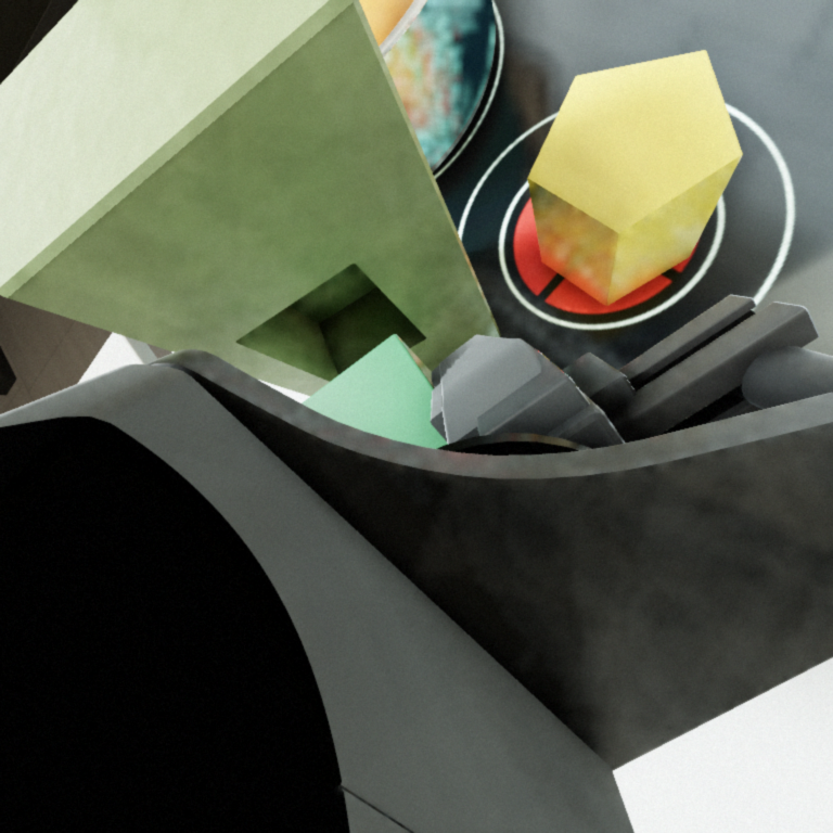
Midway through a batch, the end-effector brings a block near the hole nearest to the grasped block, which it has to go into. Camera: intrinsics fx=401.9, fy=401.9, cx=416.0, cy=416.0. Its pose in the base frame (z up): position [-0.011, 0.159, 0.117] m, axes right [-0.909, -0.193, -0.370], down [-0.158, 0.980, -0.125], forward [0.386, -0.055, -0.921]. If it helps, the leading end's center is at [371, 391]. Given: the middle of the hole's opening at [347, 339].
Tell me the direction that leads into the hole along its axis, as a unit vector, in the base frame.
[0.60, -0.80, 0.00]

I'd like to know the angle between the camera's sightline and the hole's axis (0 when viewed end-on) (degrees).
60°

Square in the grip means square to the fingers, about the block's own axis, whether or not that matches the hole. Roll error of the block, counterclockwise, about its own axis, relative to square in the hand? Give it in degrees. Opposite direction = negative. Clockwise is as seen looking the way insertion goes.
-8

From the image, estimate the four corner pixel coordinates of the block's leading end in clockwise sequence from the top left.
[278, 419], [394, 331], [433, 373], [356, 429]

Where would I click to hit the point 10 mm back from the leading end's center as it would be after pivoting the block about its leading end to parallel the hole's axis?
[387, 432]

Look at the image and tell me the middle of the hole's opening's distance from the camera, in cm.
9.5 cm

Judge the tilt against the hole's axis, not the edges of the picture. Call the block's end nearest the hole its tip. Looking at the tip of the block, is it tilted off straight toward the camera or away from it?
Toward

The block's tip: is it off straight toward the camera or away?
Toward, by 4°.

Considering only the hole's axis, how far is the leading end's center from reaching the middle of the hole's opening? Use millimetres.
14 mm

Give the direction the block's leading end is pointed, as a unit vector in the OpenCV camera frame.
[-0.55, -0.81, 0.18]

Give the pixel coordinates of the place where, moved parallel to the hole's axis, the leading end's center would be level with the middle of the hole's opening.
[349, 339]

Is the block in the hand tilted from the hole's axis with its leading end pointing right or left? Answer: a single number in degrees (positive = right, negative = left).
-10

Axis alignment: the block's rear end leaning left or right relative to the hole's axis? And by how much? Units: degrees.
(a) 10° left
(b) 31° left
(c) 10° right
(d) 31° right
c

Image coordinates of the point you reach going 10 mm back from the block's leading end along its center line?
[395, 428]

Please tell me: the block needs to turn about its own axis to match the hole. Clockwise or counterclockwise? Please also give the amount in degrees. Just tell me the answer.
counterclockwise, 5°

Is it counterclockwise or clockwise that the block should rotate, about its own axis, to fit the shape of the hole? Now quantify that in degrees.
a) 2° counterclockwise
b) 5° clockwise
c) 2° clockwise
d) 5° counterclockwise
d

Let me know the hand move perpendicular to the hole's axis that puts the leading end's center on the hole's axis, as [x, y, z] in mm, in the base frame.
[0.3, 0.2, 0.5]
